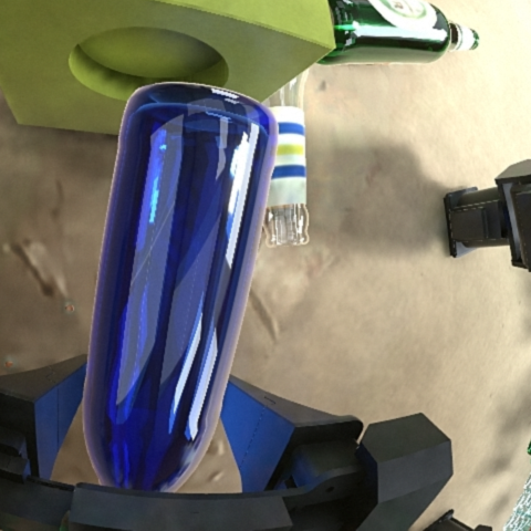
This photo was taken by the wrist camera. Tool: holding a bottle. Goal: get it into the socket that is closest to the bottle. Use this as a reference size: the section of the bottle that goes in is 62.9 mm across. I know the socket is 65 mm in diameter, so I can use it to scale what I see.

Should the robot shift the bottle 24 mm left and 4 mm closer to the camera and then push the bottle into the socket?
No. Tilt the bottle's rear end 6.7° right and 10.6° closer to the camera, pivoting on its leading end. Then make that move, and slide it straight in.
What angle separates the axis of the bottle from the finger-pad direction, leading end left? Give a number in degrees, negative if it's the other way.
-0.2
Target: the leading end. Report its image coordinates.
(205, 102)
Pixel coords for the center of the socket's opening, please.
(148, 73)
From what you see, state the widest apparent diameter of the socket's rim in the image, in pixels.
161 px
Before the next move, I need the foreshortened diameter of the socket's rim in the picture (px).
77 px
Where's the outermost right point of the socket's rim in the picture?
(228, 78)
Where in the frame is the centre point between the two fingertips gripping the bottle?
(158, 371)
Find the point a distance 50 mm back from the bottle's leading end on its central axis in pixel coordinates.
(183, 224)
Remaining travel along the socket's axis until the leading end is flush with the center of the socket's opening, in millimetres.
10 mm
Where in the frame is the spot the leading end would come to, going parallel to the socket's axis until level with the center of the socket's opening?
(206, 81)
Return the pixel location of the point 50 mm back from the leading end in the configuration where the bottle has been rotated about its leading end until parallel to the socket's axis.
(200, 226)
